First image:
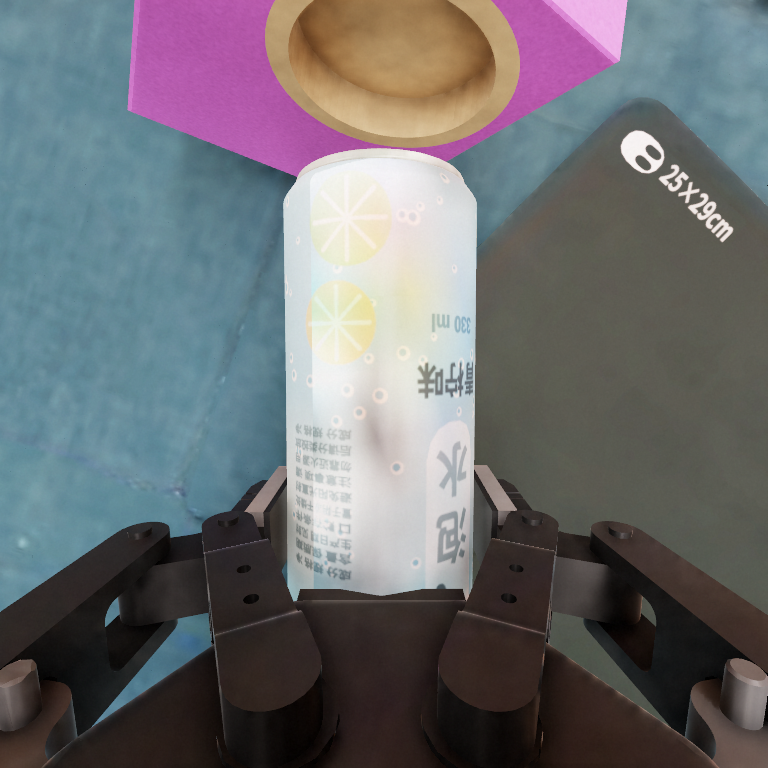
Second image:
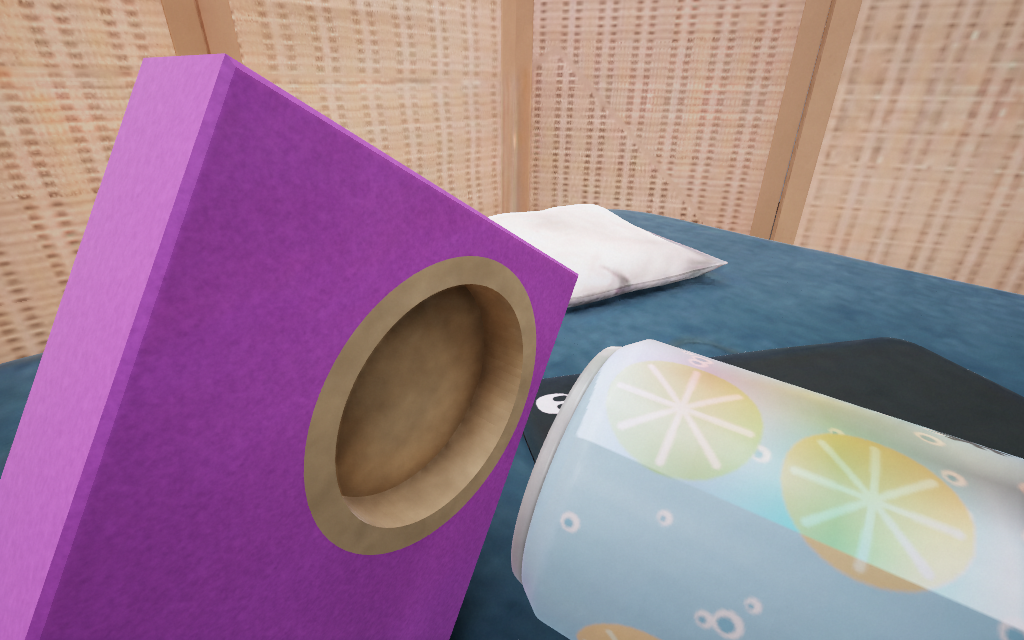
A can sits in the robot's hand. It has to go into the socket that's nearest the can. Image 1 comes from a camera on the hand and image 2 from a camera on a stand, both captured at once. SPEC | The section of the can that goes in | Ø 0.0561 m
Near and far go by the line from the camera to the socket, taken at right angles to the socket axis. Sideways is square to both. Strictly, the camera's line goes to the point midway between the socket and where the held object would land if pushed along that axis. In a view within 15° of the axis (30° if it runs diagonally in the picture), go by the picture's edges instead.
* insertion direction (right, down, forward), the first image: [0.13, -0.99, 0.02]
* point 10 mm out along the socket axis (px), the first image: [386, 109]
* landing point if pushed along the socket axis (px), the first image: [395, 70]
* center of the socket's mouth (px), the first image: [391, 77]
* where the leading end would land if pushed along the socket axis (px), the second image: [450, 394]

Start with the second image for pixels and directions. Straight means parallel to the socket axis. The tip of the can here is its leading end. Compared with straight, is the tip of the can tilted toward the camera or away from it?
The tip is tilted 8° toward the camera.

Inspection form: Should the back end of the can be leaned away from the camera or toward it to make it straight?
The back end should be leaned 8° toward the camera.
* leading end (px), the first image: [380, 185]
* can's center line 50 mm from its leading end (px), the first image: [378, 357]
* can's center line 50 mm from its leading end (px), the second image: [855, 593]
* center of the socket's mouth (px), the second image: [447, 406]
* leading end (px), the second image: [571, 457]
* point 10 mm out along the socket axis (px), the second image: [477, 423]

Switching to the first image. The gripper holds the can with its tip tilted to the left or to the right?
The tip is tilted to the left.

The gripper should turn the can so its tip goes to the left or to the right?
So the tip goes to the right.

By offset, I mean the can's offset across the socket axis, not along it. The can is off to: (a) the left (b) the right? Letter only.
b

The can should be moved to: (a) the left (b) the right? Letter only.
a
